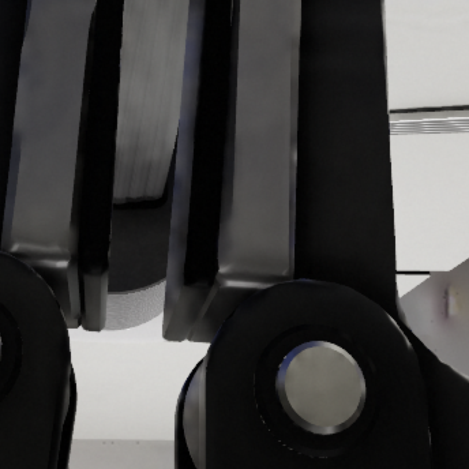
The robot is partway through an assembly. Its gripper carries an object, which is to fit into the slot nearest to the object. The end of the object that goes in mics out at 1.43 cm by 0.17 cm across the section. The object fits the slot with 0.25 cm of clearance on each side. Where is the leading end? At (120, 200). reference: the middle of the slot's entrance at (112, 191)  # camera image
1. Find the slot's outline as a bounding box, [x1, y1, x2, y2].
[56, 172, 168, 209]

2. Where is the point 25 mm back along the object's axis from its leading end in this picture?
(128, 147)

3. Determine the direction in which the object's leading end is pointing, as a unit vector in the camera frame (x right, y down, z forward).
[-0.06, 0.44, 0.90]

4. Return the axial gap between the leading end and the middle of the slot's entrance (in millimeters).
1.2

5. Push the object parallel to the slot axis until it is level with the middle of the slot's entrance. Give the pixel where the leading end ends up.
(120, 203)

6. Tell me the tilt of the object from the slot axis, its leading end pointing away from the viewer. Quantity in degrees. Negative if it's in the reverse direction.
-1

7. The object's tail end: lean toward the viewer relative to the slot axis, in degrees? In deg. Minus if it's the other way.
-1

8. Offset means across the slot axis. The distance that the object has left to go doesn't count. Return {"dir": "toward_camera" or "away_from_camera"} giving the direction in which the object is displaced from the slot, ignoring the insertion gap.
{"dir": "toward_camera"}

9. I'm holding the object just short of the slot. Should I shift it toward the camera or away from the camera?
I should shift it away from the camera.

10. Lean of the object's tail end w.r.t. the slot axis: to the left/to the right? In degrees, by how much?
1 degree right

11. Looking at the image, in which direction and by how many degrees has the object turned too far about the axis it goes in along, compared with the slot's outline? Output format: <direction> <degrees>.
counterclockwise 7

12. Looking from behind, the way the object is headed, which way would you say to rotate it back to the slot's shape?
Clockwise.

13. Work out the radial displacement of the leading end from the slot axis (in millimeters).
2.5
